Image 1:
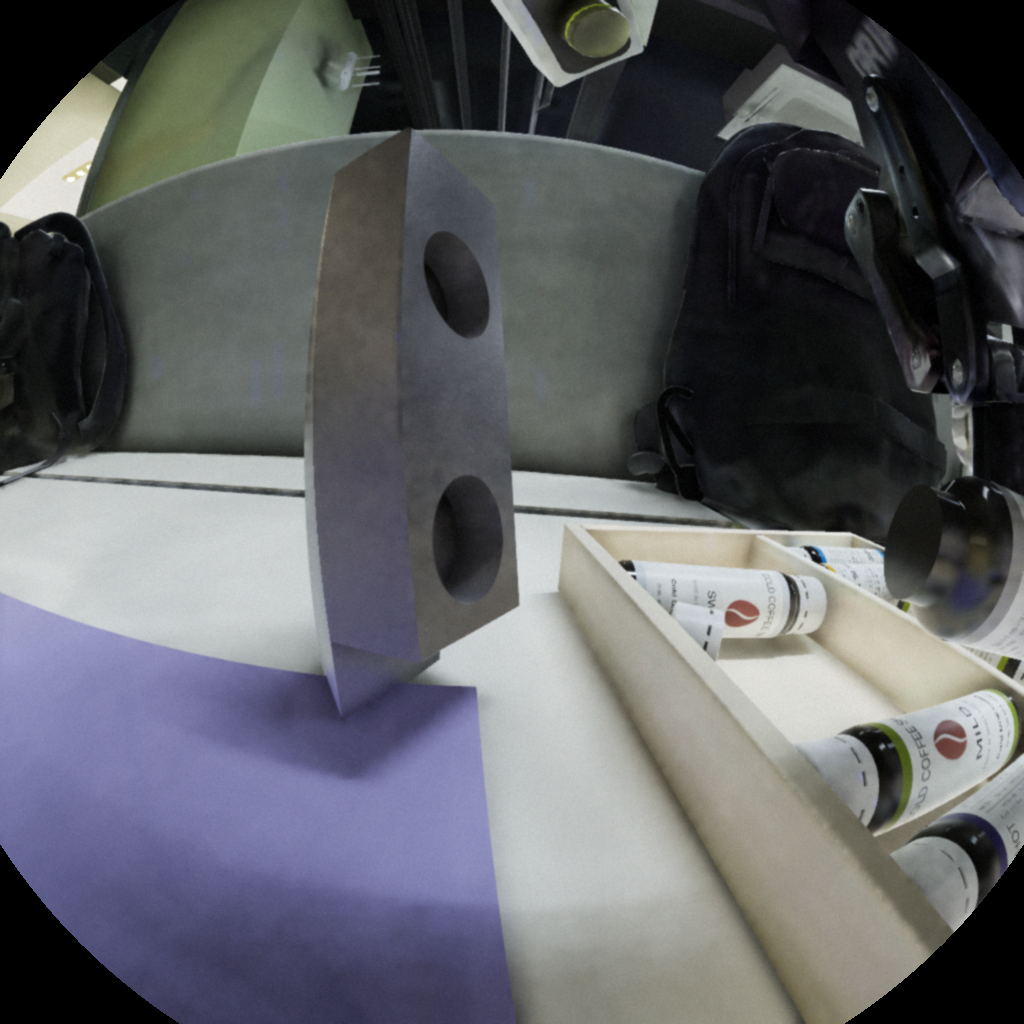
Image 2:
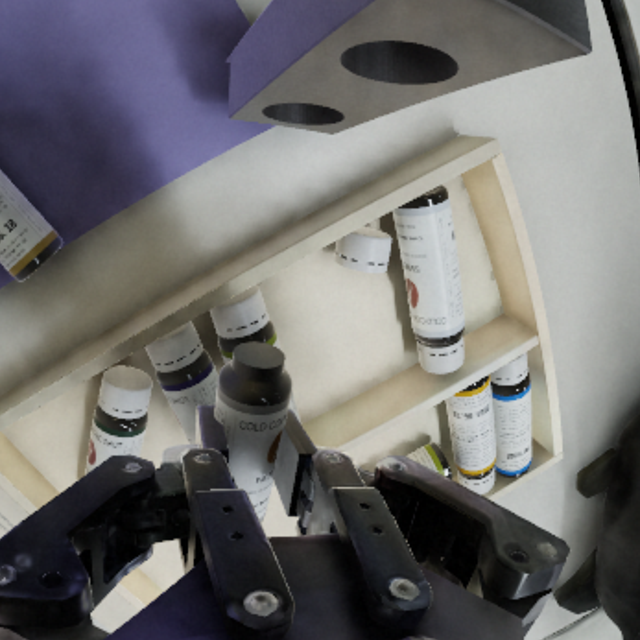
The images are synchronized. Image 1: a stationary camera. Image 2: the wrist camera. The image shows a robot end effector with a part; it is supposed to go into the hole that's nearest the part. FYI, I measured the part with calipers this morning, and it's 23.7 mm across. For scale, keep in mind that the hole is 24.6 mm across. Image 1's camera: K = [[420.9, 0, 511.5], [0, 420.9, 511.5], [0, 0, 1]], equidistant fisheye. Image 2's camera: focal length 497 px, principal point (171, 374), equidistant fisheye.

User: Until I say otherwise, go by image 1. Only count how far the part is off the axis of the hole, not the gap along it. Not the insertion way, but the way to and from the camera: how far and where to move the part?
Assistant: 8.4 mm farther from the camera

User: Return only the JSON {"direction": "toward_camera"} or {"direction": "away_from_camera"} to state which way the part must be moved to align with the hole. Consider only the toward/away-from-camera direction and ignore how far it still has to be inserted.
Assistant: {"direction": "away_from_camera"}

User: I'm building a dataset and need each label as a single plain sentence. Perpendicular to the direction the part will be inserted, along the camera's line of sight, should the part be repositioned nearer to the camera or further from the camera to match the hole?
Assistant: It should be repositioned further from the camera.

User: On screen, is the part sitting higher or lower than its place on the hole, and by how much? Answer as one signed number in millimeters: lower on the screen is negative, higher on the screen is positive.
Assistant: -2.2 mm

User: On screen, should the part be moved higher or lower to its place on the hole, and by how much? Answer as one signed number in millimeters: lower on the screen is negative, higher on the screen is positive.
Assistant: +2.2 mm

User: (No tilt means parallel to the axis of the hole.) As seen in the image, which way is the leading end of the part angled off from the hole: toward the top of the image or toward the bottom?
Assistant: top

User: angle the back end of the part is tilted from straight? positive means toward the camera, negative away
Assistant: -5°

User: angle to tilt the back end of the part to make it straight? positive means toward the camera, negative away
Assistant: +5°

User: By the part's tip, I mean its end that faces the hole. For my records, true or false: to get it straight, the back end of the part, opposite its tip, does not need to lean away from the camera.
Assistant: True
